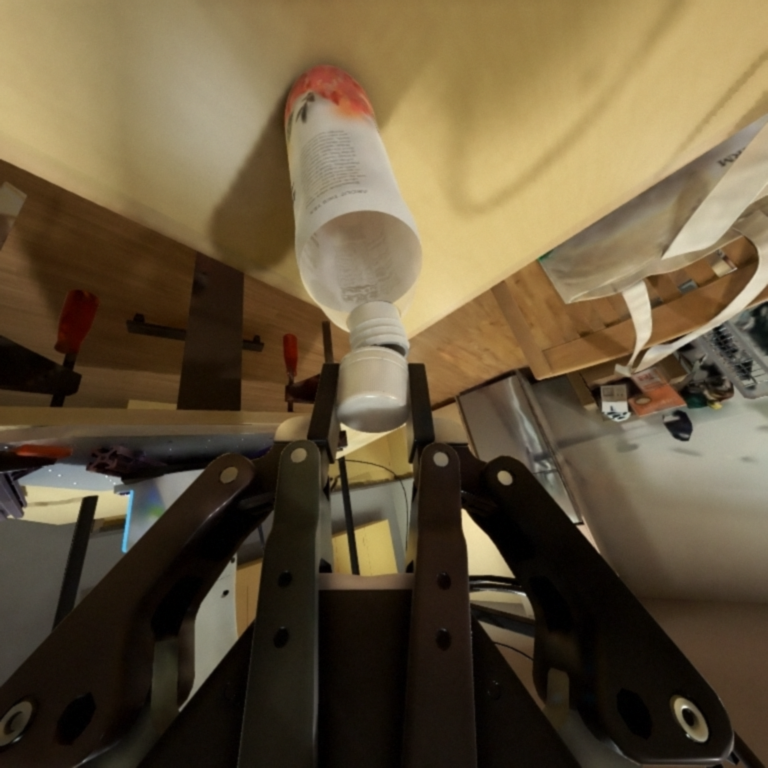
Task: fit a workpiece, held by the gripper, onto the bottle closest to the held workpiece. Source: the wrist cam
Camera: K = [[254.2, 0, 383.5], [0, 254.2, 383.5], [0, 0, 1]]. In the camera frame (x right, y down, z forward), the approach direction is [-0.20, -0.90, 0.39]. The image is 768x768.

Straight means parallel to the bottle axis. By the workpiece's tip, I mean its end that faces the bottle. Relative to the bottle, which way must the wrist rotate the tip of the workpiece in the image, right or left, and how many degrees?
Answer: Left, 10 degrees
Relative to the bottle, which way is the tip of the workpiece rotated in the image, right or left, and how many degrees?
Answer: Right, 10 degrees
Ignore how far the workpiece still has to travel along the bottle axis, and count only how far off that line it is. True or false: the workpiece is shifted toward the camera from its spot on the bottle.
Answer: False
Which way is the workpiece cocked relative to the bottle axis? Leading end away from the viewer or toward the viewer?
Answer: Away
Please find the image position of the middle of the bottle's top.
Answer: (382, 357)
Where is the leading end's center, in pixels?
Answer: (374, 372)
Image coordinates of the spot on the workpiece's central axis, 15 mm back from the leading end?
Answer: (373, 399)
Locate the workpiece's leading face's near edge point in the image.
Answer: (370, 345)
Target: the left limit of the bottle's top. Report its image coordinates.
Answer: (354, 363)
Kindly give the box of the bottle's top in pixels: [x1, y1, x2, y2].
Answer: [354, 341, 409, 370]
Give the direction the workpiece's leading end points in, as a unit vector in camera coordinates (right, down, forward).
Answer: [0.00, -0.77, 0.64]
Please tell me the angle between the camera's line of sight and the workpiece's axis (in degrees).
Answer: 48
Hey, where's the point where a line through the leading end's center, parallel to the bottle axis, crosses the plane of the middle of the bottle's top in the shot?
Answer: (372, 361)
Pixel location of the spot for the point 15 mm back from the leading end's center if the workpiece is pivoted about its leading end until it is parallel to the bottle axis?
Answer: (380, 403)
